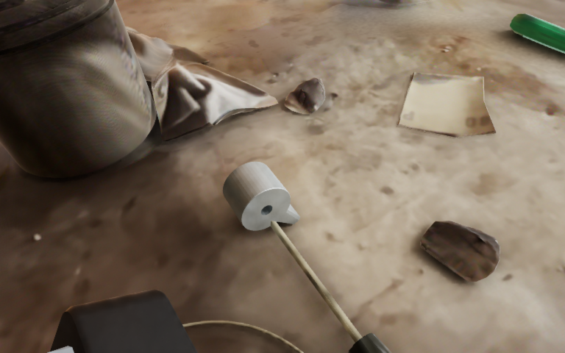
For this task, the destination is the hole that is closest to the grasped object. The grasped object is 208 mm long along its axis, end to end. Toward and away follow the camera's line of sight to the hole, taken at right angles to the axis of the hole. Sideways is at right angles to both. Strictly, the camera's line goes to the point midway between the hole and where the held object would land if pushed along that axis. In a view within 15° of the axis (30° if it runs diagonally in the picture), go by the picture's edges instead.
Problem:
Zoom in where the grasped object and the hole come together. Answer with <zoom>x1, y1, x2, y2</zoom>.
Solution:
<zoom>230, 170, 330, 270</zoom>
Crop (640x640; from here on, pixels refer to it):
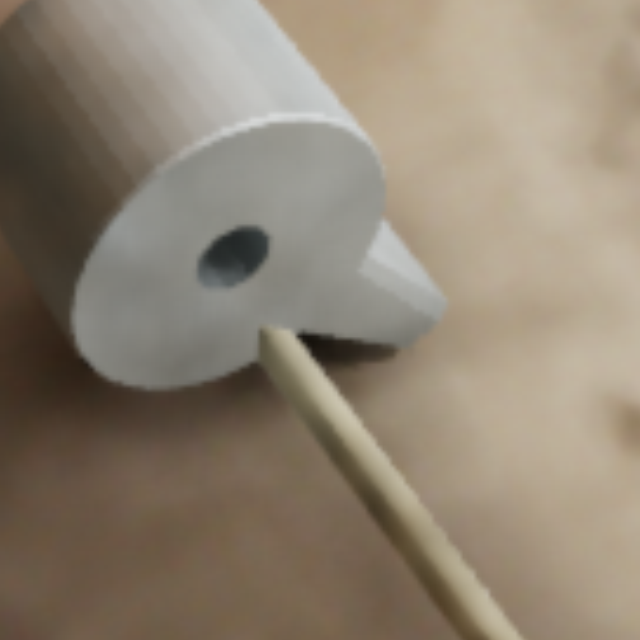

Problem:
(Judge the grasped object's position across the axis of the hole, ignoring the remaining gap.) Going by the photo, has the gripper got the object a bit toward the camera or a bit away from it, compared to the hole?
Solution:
A bit away from the camera, 6.5 mm.

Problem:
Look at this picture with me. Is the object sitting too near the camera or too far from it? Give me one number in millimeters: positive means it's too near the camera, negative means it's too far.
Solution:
-6.5 mm

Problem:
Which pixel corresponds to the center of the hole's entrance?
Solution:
(233, 258)

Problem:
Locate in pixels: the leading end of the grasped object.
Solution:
(259, 324)

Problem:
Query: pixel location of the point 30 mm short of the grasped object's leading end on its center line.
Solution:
(441, 572)

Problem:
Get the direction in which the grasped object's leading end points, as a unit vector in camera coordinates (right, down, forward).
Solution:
[-0.51, -0.59, 0.63]

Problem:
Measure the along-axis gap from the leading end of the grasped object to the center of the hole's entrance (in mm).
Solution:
2.8 mm

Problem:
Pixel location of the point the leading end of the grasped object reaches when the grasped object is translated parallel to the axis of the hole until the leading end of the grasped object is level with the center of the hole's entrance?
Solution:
(244, 303)
